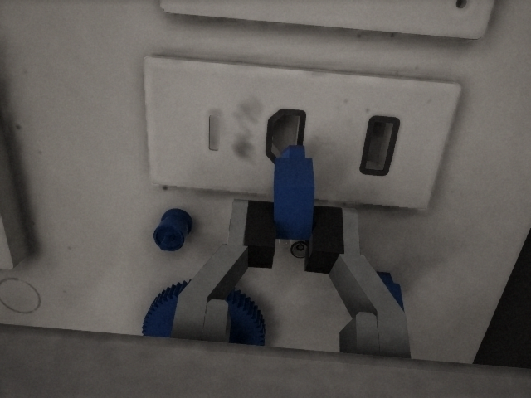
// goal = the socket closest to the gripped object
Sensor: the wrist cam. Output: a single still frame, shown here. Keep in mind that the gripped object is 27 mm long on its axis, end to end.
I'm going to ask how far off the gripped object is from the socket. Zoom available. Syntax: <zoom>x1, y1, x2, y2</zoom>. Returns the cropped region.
<zoom>210, 40, 380, 210</zoom>
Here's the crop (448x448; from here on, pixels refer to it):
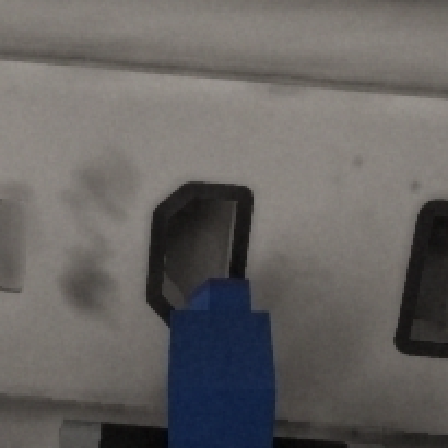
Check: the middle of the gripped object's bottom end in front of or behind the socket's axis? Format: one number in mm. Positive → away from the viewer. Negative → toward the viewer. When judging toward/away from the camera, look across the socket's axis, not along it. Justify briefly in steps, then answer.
Leading end at (218,334), socket at (197,261)
Gap along the axis ≈ 14.5 mm
Pushed straight in, it lands at (217,301)
Its miss has a component of 40.2 px away from the viewer
Scale that way ≈ 6.47 px/mm
Offset = 40.2 / 6.47 = 6.2 mm
Answer: 6.2
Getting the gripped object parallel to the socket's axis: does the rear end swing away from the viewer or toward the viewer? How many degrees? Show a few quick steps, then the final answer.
If it were straight, the gripped object would be seen about 20° from end-on
It's seen about 33° from end-on
Its rear end leans 33 - 20 = 13° away from the viewer, so its leading end points toward the viewer
Answer: 13° toward
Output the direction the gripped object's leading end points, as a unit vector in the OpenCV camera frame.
[0.05, -0.62, 0.79]
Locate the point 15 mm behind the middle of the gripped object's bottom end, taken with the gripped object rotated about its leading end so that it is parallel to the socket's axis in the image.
(219,376)
